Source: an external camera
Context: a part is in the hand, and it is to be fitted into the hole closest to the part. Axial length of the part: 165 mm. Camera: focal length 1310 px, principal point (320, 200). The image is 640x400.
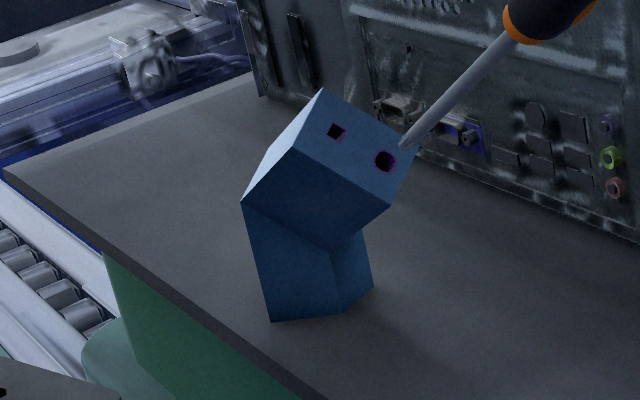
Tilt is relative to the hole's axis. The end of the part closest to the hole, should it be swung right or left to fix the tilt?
It should be swung left.

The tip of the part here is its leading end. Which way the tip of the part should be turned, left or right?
It should be turned to the left.

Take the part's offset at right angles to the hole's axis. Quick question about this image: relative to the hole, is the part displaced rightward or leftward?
It's displaced rightward.

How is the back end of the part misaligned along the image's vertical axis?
Tilted up
